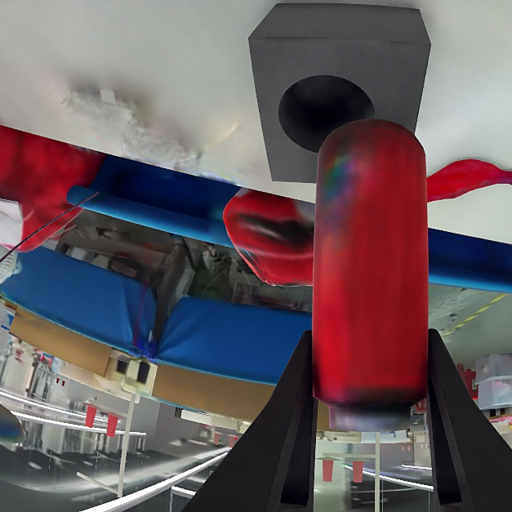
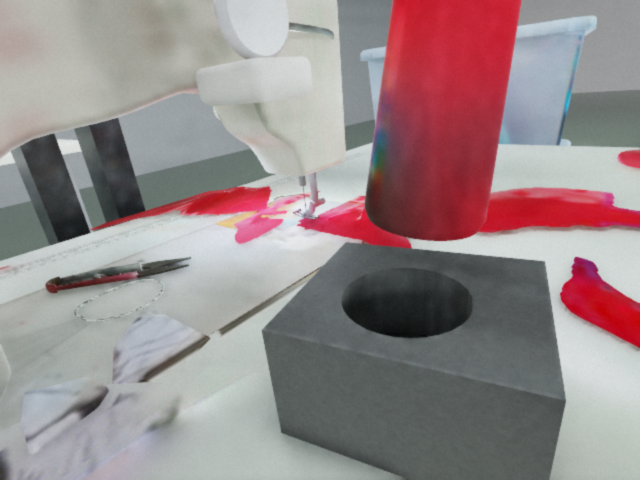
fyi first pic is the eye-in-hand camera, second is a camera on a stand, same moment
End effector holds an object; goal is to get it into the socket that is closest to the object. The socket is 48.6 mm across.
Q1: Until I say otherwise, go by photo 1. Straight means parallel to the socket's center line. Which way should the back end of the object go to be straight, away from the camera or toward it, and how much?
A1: Toward the camera, 7 degrees.
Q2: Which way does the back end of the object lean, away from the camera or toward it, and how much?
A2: Away from the camera, 7 degrees.
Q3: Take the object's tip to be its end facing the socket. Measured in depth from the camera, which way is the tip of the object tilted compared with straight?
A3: Toward the camera
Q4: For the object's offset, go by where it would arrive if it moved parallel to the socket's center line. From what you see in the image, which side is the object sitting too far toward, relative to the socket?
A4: The right
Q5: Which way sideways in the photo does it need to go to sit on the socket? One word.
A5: left
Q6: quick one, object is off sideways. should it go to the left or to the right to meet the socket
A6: to the left
